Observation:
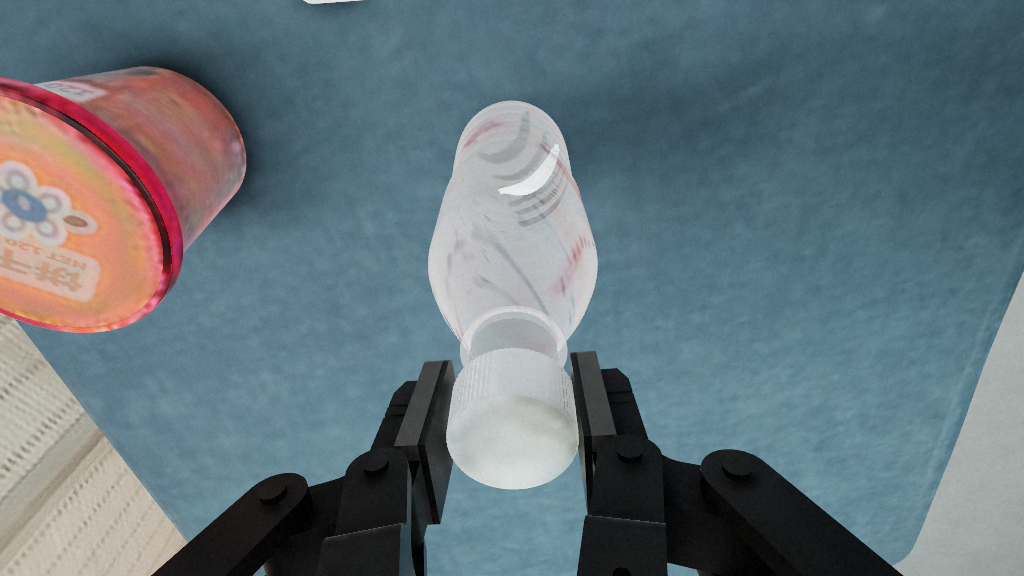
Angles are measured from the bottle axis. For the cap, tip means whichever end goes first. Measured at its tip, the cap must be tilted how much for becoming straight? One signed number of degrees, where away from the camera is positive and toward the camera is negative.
-2°
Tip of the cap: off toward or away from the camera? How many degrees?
Away, 2°
